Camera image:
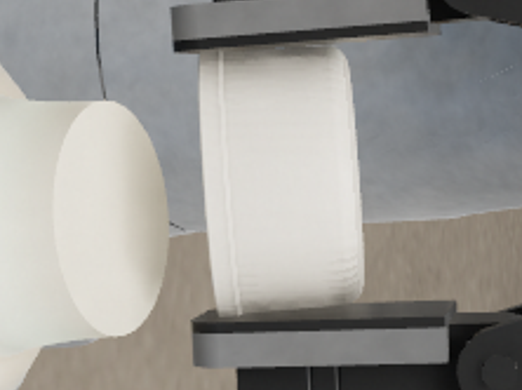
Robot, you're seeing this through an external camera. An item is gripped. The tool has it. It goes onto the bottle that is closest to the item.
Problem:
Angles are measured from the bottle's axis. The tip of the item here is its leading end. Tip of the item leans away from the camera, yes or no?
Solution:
No
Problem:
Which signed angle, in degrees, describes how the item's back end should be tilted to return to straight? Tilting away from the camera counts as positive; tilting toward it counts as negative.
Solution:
-24°
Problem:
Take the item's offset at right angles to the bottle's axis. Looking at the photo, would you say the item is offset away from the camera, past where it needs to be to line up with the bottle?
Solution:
Yes
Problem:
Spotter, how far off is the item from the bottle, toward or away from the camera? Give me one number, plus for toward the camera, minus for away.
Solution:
-13.0 mm
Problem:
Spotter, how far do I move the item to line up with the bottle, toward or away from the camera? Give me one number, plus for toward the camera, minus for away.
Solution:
+13.0 mm
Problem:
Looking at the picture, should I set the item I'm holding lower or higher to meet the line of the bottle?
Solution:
lower
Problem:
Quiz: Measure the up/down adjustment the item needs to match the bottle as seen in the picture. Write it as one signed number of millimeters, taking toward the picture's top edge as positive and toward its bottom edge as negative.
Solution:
-4.1 mm
